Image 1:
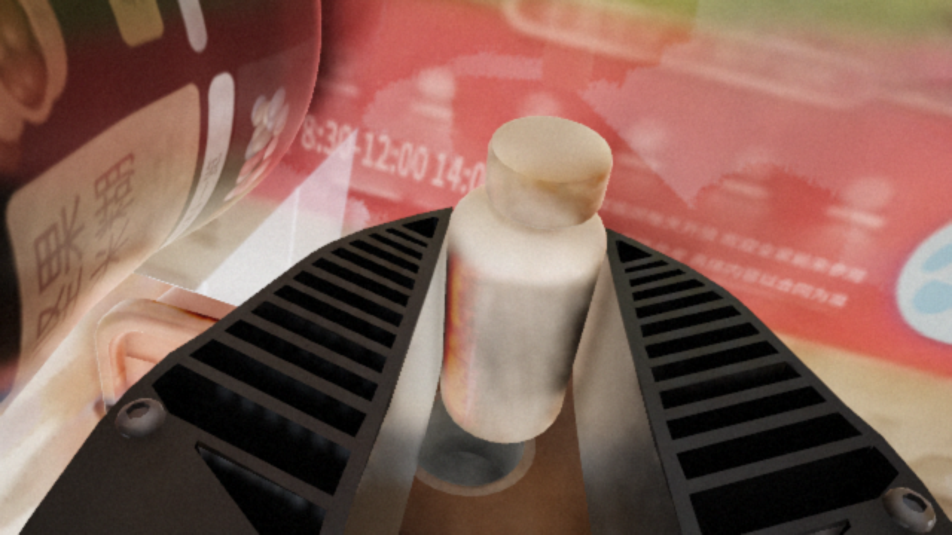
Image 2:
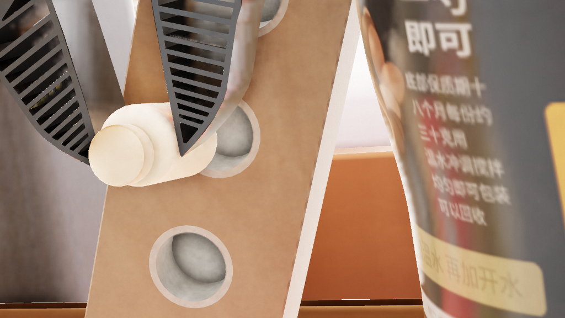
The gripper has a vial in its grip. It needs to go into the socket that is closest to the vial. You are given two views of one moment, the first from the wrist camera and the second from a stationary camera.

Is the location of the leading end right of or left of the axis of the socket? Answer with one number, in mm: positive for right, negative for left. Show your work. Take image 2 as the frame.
Leading end at [183, 139], socket at [216, 134]
Gap along the axis ≈ 14.8 mm
Pushed straight in, it lands at [198, 126]
Its miss has a component of 18.1 px left
Scale that way ≈ 3.39 px/mm
Offset = 18.1 / 3.39 = 5.3 mm
Answer: -5.3
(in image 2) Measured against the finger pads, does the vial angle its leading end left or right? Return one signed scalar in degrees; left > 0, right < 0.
0
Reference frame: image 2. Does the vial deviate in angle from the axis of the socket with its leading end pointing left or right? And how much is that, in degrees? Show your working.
Leading end at [183, 139]
30 mm back along its center line: [145, 145]
If it were straight, that would be at [149, 167]
The difference has a component of 3.8 px left
At about 3.77 px/mm, that's 3.8 / 3.77 = 1.0 mm
Its back end leans asin(1.0 / 30) = 2° that way, so its leading end points right
Answer: Right, 2°
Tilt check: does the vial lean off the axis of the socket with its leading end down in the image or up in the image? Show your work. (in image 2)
Leading end at [183, 139]
30 mm back along its center line: [145, 145]
If it were straight, that would be at [149, 167]
The difference has a component of 21.6 px up in the image
At about 3.81 px/mm, that's 21.6 / 3.81 = 5.7 mm
Its back end leans asin(5.7 / 30) = 11° that way, so its leading end points down in the image
Answer: Down
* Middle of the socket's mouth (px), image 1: [466, 437]
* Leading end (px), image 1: [501, 393]
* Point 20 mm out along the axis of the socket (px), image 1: [477, 355]
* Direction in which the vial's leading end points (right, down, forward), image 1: [-0.07, 0.73, 0.68]
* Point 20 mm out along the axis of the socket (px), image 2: [196, 151]
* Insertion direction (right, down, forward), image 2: [0.22, -0.25, 0.94]
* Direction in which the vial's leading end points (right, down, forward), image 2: [0.25, -0.06, 0.97]
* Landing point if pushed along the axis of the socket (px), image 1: [491, 453]
